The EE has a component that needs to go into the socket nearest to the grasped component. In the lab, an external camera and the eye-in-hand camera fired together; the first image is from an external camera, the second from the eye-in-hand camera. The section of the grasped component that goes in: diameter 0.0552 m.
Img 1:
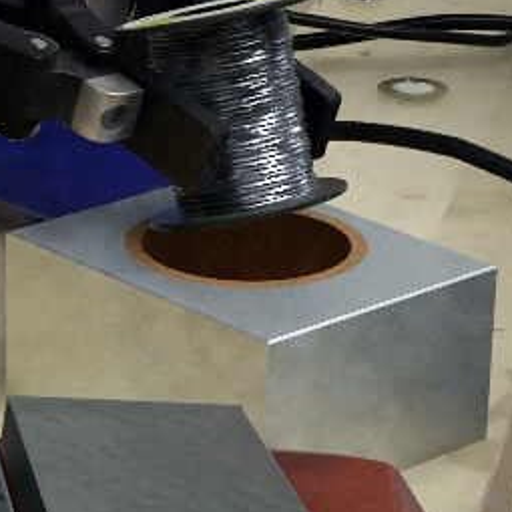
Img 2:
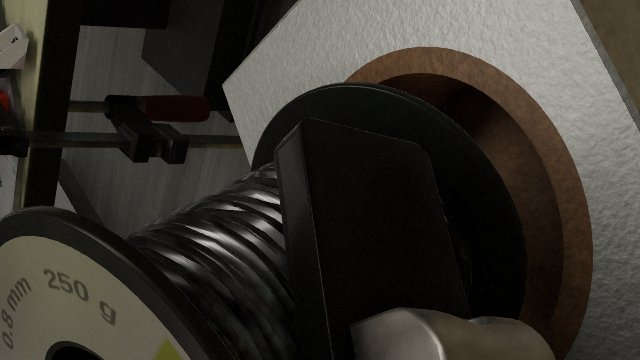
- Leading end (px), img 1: (249, 207)
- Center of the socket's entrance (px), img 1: (246, 243)
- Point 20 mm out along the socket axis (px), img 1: (248, 174)
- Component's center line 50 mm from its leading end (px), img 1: (214, 27)
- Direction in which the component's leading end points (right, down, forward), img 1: [0.20, 0.97, 0.16]
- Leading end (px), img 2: (373, 237)
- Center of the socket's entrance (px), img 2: (415, 232)
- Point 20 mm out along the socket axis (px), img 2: (335, 250)
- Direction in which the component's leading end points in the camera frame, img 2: [0.60, -0.34, 0.72]
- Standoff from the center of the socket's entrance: 10.7 mm
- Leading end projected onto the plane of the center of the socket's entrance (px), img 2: (414, 228)
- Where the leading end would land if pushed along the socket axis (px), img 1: (248, 244)
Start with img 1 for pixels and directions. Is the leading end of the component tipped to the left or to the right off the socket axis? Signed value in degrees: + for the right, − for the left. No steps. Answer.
13
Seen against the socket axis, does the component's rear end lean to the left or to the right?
Left
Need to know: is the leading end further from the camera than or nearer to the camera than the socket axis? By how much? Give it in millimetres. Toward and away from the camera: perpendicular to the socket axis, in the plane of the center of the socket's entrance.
Nearer, 0.6 mm
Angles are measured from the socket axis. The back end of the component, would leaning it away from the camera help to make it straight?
No
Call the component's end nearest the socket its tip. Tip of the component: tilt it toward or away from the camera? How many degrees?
Away, 11°
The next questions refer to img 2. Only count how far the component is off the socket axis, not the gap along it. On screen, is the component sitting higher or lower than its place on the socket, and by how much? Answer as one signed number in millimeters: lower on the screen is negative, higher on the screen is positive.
+0.8 mm
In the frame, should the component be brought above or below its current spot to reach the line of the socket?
Below
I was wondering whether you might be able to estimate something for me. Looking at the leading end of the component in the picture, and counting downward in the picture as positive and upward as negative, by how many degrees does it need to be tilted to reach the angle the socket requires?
+16°
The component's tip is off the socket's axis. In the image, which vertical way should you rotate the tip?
Down
